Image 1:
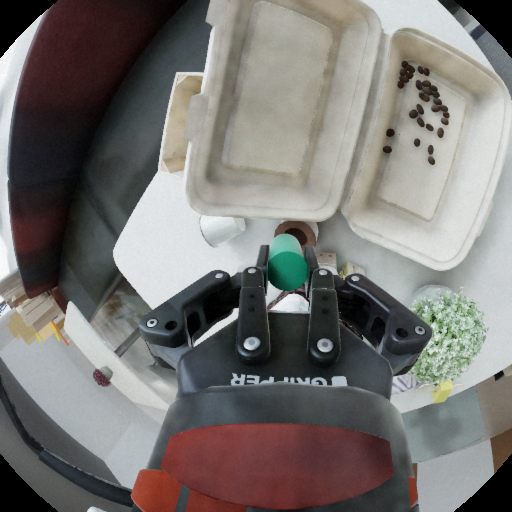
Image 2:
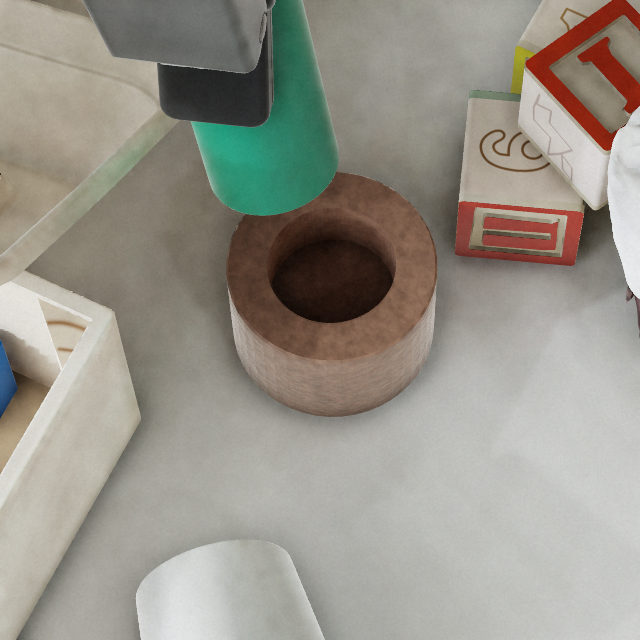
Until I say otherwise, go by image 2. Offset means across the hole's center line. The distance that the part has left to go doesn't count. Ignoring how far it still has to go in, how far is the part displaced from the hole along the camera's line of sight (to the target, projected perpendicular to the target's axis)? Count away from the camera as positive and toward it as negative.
+1.5 mm

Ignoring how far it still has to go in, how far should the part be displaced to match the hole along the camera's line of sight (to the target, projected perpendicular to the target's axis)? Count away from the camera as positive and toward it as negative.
-1.5 mm

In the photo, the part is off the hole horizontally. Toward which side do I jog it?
The right side

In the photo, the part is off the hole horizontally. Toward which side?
The left side

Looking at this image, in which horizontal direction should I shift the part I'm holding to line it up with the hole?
To the right.

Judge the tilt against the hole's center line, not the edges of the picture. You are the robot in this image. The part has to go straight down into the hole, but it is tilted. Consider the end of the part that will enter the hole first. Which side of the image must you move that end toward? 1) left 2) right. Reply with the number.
1

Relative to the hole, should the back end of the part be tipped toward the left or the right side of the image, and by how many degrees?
Toward the right side, 9 degrees

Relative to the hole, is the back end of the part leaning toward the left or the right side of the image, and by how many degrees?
Toward the left side, 9 degrees

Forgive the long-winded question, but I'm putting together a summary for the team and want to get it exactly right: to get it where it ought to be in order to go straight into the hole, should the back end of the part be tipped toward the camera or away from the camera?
Toward

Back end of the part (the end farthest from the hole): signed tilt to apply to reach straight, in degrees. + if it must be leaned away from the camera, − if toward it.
-15°
